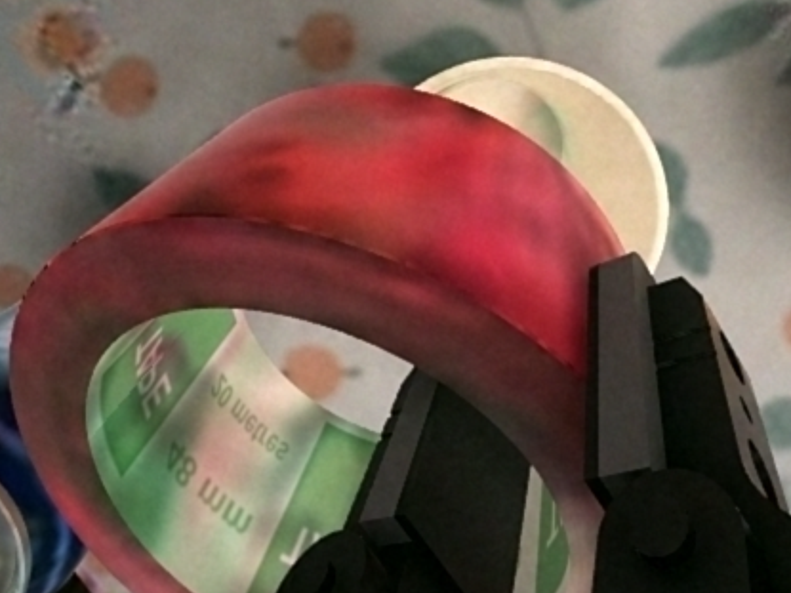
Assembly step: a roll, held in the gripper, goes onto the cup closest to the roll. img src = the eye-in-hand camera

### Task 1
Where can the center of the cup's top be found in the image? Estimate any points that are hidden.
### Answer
(508, 216)
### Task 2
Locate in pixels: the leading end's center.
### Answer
(392, 310)
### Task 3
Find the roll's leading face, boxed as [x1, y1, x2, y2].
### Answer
[178, 84, 642, 485]
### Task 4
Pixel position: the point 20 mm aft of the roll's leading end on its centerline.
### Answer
(360, 380)
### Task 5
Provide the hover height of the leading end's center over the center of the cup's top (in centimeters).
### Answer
1.95
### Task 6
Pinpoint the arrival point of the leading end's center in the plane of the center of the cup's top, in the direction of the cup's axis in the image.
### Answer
(400, 273)
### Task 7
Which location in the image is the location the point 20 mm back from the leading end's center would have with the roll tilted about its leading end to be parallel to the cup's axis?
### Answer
(380, 360)
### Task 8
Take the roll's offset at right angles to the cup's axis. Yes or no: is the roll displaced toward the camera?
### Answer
No
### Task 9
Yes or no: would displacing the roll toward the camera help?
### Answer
Yes
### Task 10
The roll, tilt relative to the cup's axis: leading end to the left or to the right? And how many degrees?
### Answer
11 degrees right
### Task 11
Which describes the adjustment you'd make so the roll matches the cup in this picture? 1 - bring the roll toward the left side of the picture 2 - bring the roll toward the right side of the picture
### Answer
2
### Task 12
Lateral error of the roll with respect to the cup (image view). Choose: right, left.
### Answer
Left
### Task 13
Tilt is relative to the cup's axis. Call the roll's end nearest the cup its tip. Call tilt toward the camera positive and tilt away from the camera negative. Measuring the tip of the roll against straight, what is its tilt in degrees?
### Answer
+14°
